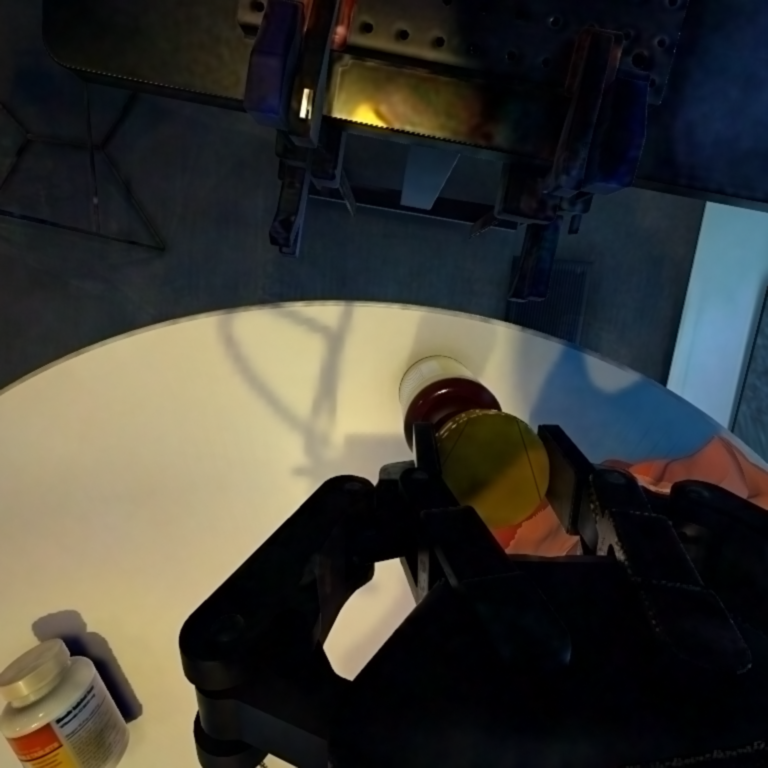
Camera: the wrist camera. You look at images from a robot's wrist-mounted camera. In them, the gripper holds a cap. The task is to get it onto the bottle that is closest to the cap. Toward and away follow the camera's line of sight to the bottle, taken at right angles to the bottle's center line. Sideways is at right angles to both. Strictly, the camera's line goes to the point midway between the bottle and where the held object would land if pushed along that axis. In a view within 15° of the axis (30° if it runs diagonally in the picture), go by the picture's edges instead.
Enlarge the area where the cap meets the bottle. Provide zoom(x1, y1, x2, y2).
zoom(380, 360, 570, 550)
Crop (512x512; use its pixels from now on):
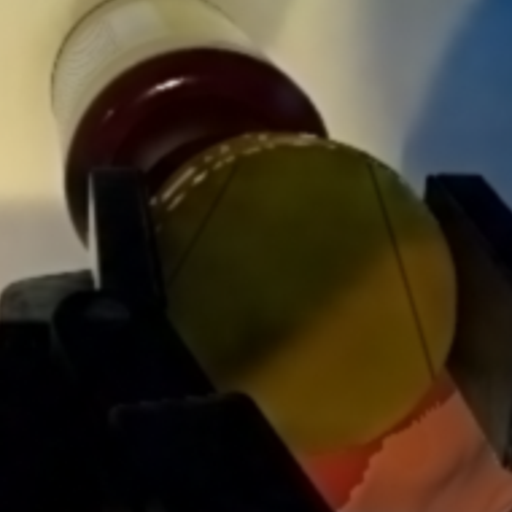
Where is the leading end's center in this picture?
x=275, y=275
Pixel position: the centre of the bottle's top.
x=225, y=231
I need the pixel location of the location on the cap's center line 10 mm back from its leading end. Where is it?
x=291, y=292
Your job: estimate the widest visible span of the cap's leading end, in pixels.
292
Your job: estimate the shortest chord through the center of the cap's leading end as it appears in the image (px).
286
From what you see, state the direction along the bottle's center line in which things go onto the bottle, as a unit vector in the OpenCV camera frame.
[0.00, -0.21, 0.98]
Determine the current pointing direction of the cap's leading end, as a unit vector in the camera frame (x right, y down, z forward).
[0.01, -0.04, 1.00]
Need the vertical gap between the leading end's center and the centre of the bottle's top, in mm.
29
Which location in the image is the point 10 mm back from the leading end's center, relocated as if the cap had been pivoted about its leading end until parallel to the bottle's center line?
x=292, y=305
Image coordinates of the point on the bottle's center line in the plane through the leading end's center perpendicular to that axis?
x=262, y=305
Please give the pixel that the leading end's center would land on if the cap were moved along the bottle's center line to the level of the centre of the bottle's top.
x=236, y=206
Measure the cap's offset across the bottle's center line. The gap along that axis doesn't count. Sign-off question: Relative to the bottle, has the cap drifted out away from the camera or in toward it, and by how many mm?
In toward the camera, 3 mm
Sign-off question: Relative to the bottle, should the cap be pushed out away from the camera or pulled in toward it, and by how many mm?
Out away from the camera, 3 mm
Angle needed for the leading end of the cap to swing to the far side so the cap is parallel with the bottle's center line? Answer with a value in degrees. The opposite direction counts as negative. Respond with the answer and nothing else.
-9
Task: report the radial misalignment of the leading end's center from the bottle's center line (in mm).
5
